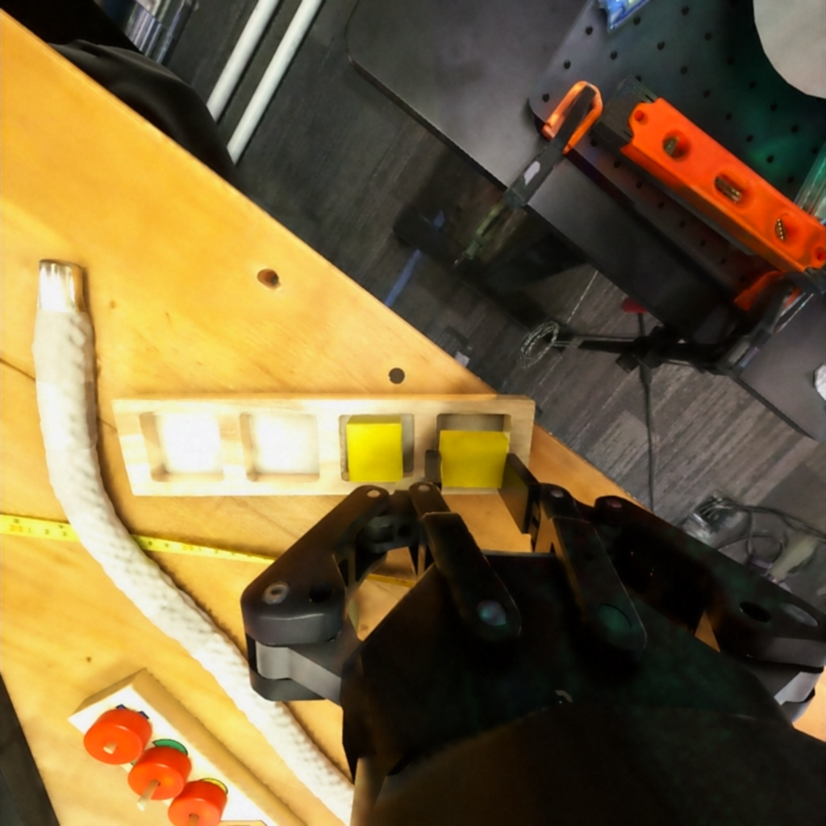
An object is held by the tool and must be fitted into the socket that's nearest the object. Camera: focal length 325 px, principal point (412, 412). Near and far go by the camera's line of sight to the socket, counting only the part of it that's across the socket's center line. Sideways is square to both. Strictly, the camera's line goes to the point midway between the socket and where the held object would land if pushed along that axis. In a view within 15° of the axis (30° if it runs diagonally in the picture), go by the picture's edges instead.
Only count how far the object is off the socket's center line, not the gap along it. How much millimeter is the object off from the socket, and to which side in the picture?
2.8 mm to the left
